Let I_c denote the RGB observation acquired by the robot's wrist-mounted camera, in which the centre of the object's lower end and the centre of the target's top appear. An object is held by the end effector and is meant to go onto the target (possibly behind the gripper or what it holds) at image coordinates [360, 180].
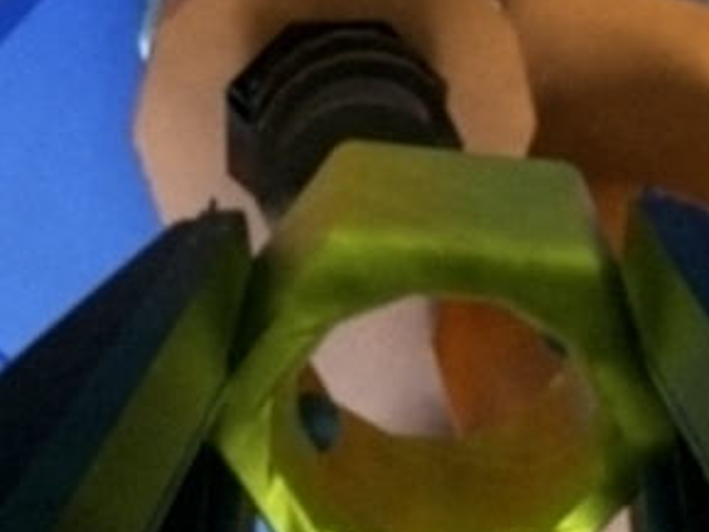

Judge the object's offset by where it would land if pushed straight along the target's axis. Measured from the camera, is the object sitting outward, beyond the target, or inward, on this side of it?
Outward
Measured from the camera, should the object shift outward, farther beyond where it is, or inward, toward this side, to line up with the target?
Inward
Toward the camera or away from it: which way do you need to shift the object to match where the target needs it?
Toward
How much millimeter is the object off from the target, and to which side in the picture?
2.8 mm to the right
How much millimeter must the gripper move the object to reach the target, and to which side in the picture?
2.8 mm to the left
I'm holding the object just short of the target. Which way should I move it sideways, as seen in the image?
Left.
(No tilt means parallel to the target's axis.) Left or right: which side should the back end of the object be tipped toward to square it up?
Right
